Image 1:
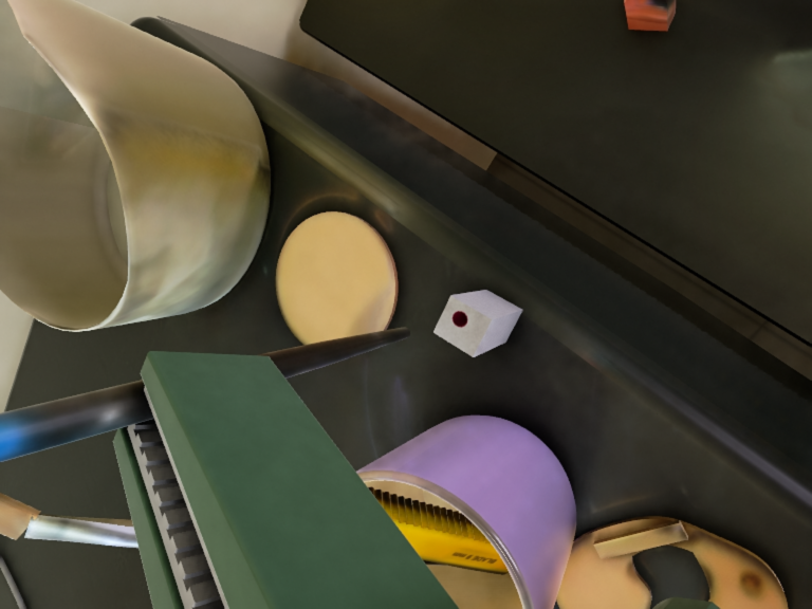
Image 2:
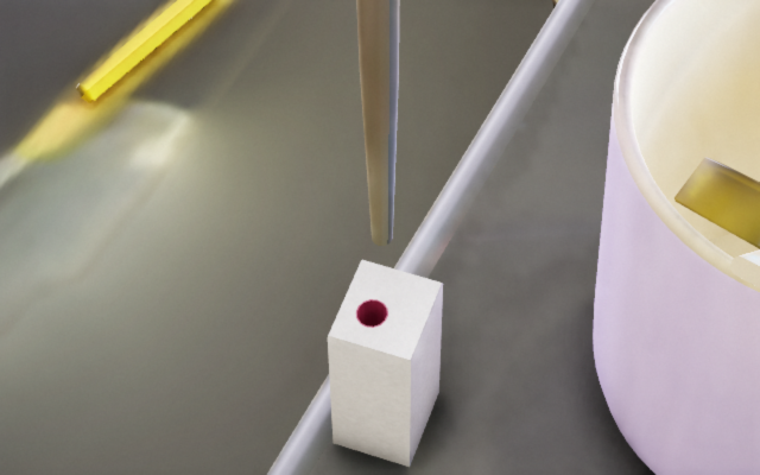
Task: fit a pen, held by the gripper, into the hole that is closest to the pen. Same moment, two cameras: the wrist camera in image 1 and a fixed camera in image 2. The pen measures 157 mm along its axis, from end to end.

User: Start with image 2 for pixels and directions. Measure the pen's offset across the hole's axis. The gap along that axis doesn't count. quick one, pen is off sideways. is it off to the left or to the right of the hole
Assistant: to the right
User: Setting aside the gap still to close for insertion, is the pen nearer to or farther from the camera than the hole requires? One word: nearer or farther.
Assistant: nearer
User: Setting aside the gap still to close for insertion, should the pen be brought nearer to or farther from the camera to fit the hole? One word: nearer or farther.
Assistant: farther
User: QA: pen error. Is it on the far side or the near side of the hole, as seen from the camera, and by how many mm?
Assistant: Near side, 6.0 mm
